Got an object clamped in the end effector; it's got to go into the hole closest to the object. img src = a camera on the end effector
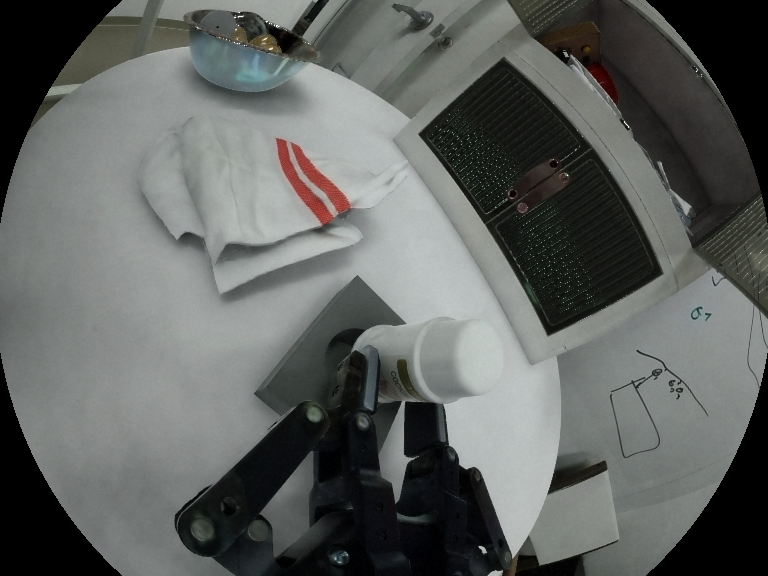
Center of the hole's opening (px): (362, 367)
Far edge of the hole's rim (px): (391, 356)
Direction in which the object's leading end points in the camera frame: [-0.53, 0.27, 0.81]
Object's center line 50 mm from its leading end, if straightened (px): (453, 334)
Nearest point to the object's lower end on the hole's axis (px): (372, 363)
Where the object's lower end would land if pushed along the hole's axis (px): (374, 367)
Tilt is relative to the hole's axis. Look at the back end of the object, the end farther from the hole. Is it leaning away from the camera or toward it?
Toward it
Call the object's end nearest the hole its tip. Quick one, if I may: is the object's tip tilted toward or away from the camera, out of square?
Away
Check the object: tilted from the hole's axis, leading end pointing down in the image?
No
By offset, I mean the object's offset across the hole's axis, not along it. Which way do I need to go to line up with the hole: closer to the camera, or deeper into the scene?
Closer to the camera.
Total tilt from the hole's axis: 14.9°
